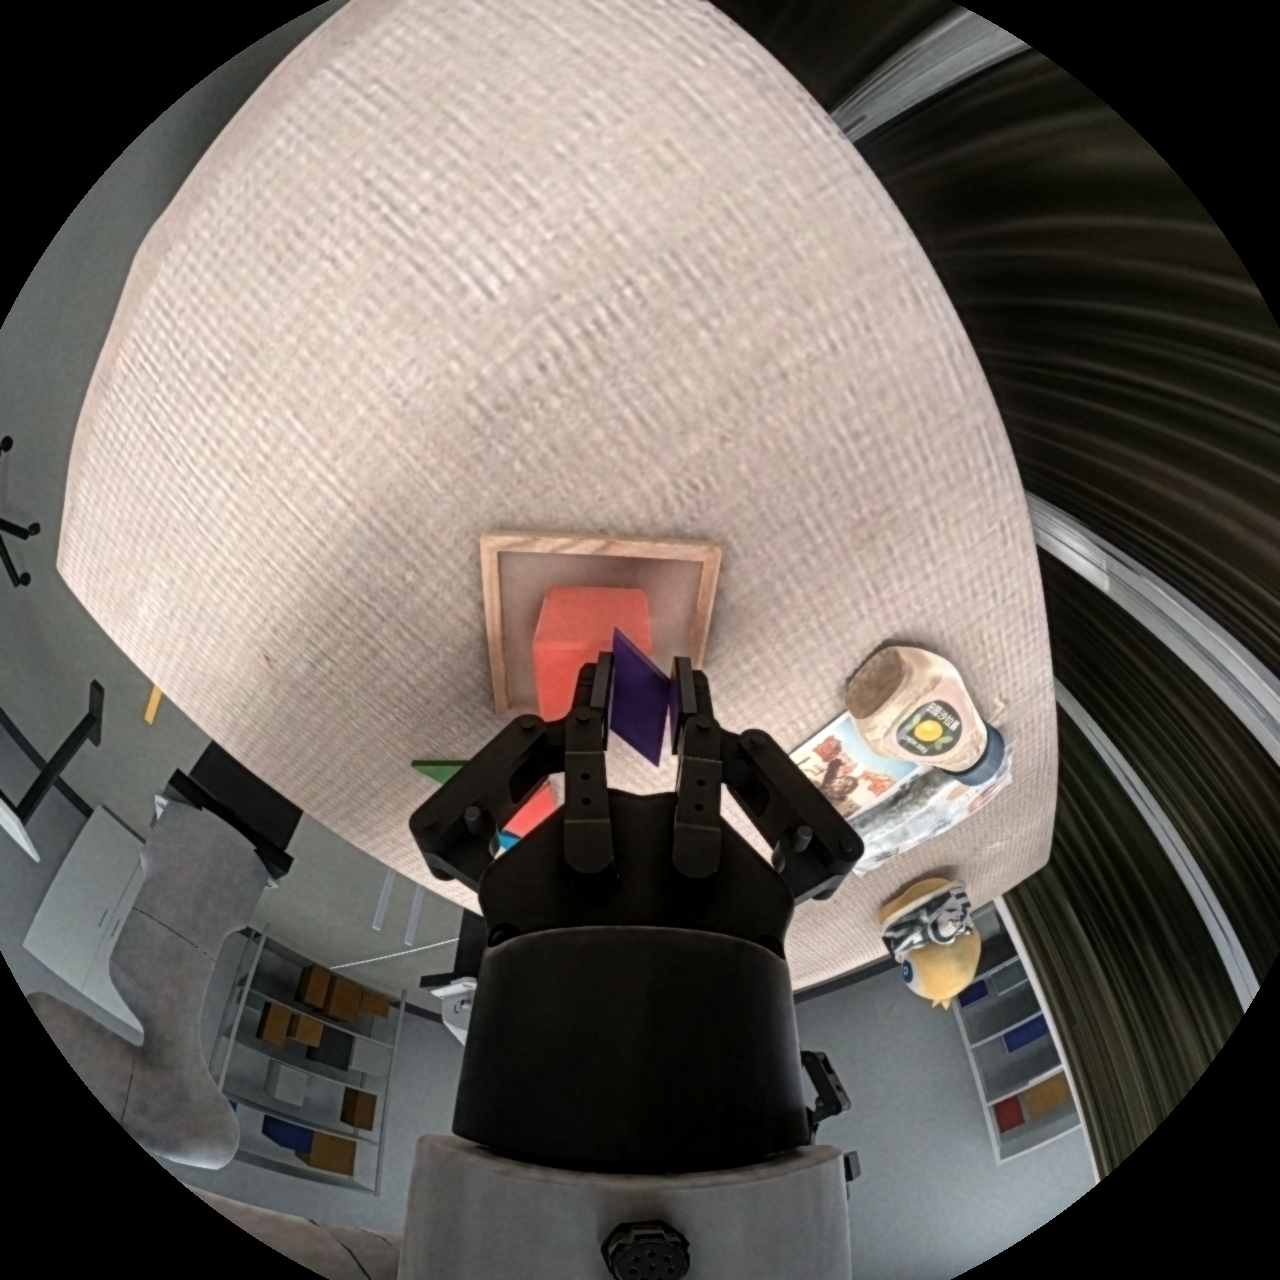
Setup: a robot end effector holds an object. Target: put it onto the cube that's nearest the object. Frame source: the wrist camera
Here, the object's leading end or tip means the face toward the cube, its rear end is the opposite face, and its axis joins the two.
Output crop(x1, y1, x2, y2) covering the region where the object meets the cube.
crop(470, 530, 870, 930)
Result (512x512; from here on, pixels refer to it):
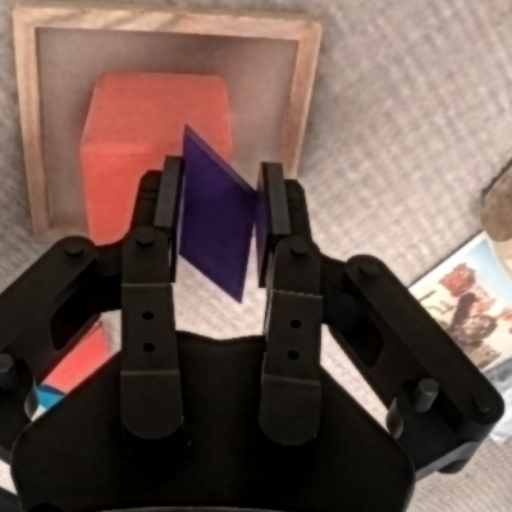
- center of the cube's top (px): (156, 206)
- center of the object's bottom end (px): (216, 217)
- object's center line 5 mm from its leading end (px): (215, 227)
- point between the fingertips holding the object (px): (221, 194)
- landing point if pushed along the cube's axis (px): (214, 198)
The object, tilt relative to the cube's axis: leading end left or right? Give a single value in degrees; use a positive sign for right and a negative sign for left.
3
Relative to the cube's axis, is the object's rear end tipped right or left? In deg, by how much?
3° left
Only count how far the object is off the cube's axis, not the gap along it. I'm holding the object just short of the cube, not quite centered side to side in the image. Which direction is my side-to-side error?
Rightward.
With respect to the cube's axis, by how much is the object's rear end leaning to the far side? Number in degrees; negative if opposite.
0
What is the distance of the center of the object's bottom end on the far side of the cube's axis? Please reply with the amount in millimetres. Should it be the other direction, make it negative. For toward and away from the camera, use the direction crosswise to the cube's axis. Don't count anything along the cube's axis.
-3.8
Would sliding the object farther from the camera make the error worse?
No
